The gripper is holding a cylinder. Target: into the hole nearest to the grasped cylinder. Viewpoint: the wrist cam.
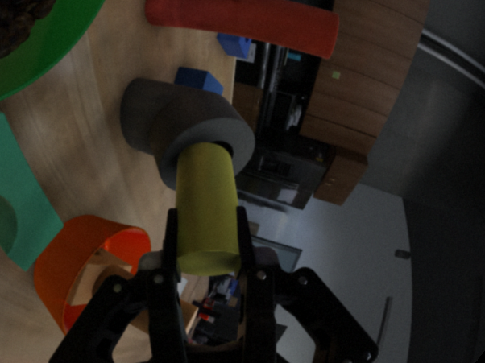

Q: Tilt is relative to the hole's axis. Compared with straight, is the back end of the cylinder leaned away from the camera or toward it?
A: Toward the camera
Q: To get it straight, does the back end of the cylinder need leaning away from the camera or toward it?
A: Away from the camera
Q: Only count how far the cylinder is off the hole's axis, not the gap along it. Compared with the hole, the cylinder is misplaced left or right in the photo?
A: Left
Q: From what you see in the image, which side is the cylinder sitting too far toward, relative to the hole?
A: The left
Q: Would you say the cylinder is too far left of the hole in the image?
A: Yes
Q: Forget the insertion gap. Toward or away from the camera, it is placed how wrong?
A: Too much toward the camera
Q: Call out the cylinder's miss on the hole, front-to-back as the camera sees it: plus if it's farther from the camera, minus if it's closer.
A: -11 mm
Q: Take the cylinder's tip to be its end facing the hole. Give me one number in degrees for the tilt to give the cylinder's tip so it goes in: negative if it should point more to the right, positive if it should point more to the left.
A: +18°
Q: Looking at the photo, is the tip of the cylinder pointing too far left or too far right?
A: It's pointing too far right.
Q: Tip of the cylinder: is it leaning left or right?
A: Right.
